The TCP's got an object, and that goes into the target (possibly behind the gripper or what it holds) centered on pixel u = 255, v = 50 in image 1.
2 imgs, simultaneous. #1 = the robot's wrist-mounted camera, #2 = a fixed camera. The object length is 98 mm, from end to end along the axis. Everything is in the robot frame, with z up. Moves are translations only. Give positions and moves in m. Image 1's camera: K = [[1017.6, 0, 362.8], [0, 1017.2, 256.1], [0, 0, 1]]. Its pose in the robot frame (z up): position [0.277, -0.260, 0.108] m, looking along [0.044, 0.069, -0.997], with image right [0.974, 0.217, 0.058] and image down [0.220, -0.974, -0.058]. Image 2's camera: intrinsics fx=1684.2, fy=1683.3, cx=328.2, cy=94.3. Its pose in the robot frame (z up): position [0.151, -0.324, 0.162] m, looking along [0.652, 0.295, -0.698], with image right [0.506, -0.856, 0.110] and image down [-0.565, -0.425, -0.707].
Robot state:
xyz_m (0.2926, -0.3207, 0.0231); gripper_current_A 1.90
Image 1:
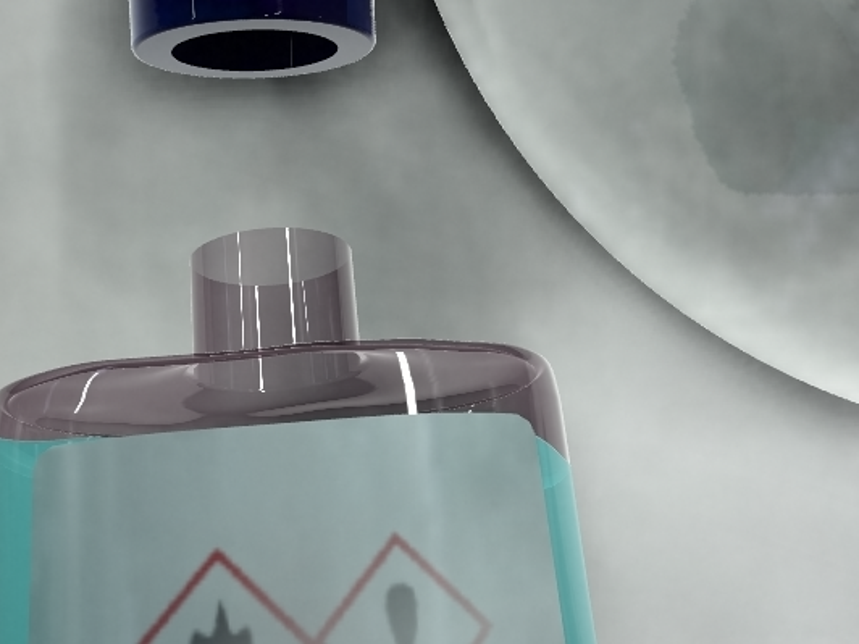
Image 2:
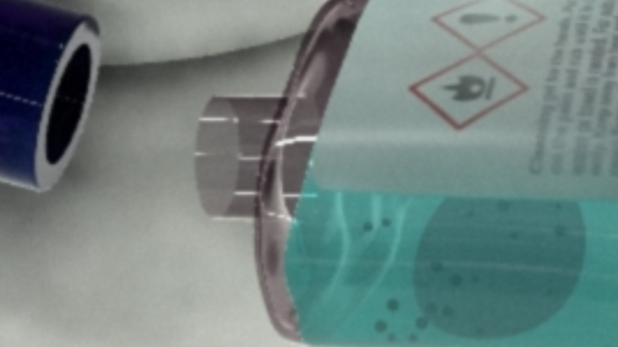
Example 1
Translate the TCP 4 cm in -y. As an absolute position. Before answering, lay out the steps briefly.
Now at (0.2926, -0.3207, 0.0231)
Move by (0.0000, -0.0400, 0.0000)
x: 0.2926 + 0.0000 = 0.2926
y: -0.3207 - 0.0400 = -0.3607
z: 0.0231 + 0.0000 = 0.0231
Final answer: (0.2926, -0.3607, 0.0231)

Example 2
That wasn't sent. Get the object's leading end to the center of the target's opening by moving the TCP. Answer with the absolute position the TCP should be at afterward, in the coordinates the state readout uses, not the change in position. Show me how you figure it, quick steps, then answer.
Now at (0.2926, -0.3207, 0.0231)
Move by (-0.0056, 0.0182, 0.0026)
x: 0.2926 - 0.0056 = 0.2870
y: -0.3207 + 0.0182 = -0.3025
z: 0.0231 + 0.0026 = 0.0257
Final answer: (0.2870, -0.3025, 0.0257)
